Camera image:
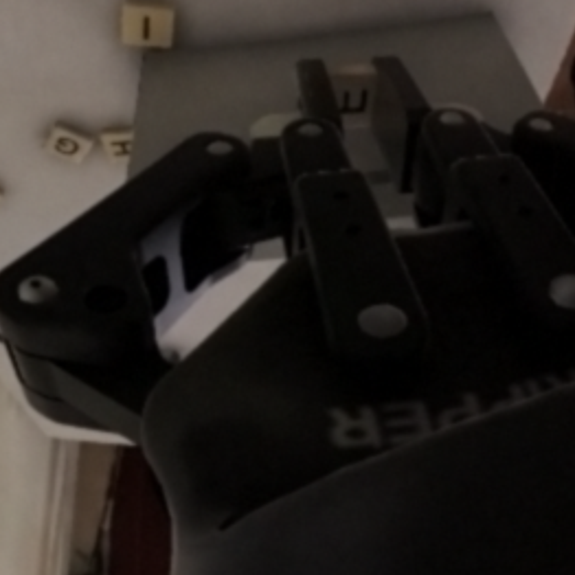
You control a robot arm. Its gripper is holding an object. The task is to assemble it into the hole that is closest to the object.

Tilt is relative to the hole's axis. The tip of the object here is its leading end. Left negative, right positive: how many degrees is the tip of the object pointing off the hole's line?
-5°
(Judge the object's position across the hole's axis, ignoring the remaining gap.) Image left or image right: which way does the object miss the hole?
Image left
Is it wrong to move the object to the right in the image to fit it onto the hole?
No
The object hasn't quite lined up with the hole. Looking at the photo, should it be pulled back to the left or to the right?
It should be pulled back to the right.
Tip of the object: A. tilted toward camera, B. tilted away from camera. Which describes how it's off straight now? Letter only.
A
